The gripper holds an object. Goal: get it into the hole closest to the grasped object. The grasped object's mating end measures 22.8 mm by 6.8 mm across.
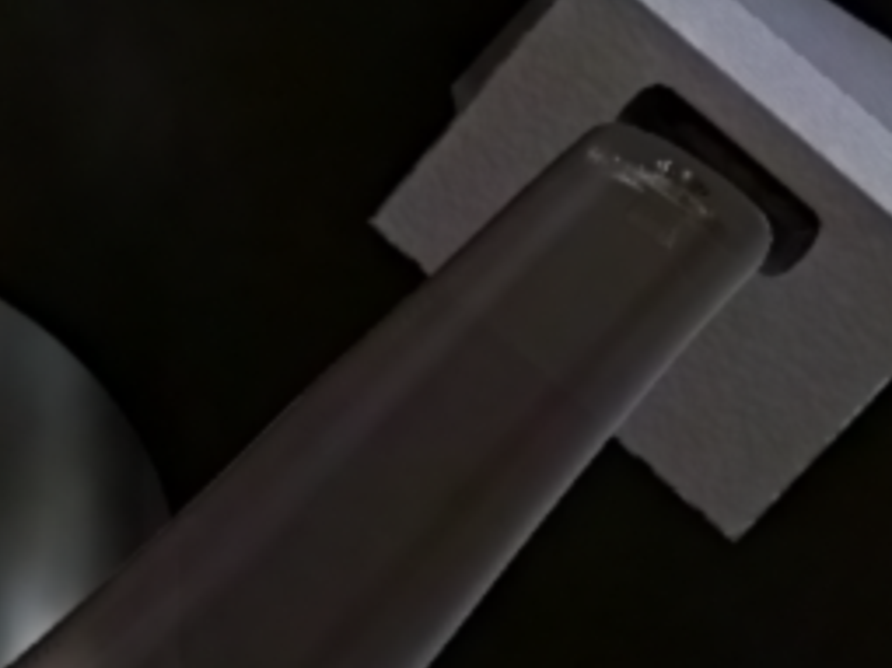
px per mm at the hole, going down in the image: 9.2
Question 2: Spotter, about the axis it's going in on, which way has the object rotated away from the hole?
Counterclockwise
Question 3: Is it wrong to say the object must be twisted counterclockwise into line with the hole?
Yes
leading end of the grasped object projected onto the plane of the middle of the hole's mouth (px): (693, 180)
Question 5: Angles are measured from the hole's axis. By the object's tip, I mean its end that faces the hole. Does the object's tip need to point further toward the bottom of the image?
Yes
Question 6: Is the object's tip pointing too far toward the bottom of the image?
No
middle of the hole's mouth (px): (714, 180)
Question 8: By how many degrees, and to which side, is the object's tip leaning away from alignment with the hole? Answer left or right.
3.7 degrees, right
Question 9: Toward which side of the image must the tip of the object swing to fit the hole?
Left
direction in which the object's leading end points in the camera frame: [0.38, -0.28, 0.88]
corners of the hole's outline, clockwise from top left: (653, 72), (833, 225), (774, 289), (597, 137)
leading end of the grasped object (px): (689, 183)
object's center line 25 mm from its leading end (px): (637, 235)
